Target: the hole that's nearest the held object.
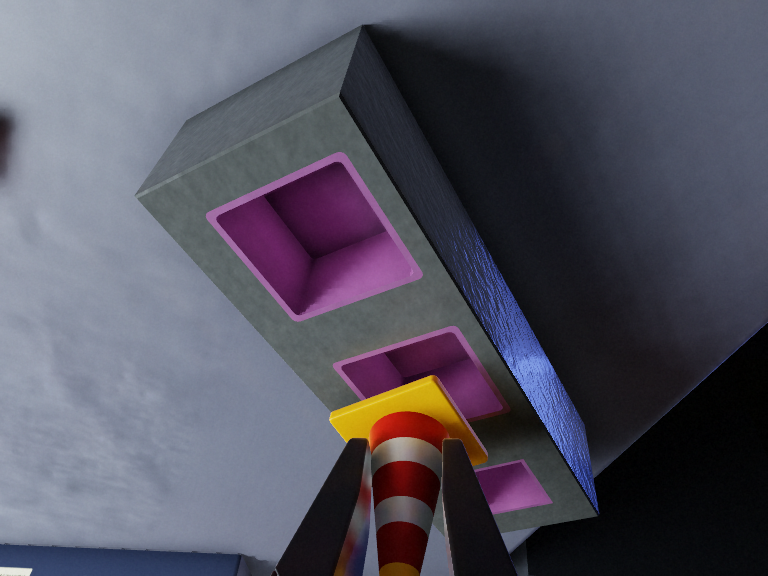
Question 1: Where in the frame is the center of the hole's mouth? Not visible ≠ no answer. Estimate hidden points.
(422, 388)
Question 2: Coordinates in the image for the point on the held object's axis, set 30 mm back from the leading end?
(401, 544)
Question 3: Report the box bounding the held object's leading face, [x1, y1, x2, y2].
[328, 372, 489, 485]
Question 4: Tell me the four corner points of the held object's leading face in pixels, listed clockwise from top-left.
(328, 411), (435, 372), (489, 453), (387, 485)
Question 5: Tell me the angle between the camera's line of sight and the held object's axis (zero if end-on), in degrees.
46.0°
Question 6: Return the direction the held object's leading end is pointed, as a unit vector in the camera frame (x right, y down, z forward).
[0.09, -0.55, 0.83]
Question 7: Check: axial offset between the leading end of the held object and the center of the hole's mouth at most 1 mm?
No
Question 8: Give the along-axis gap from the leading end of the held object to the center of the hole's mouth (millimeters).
8 mm
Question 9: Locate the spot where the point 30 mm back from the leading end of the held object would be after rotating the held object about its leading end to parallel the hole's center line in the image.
(400, 555)
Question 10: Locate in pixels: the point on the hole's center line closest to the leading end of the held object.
(421, 414)
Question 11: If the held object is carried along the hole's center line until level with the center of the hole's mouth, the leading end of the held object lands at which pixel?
(411, 407)
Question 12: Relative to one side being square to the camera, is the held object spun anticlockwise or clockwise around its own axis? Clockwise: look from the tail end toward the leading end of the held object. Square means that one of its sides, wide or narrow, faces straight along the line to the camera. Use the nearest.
Anticlockwise
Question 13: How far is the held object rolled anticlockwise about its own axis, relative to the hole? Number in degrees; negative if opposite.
1.4
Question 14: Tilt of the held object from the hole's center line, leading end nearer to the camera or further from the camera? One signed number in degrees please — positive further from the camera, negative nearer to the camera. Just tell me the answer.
8.0
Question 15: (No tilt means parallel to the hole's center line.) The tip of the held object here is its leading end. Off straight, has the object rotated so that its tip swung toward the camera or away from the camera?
Away from the camera
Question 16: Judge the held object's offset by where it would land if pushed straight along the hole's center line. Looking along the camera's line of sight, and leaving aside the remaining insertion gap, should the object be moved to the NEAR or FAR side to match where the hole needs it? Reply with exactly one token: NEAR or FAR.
NEAR
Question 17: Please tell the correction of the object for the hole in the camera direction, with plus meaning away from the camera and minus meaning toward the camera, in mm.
-7 mm
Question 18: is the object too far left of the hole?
yes
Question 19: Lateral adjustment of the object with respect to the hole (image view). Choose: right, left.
Right
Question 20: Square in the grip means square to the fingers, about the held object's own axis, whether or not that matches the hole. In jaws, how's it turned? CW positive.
-25.2°
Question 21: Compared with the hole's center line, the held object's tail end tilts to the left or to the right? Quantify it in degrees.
Right, 0.2°
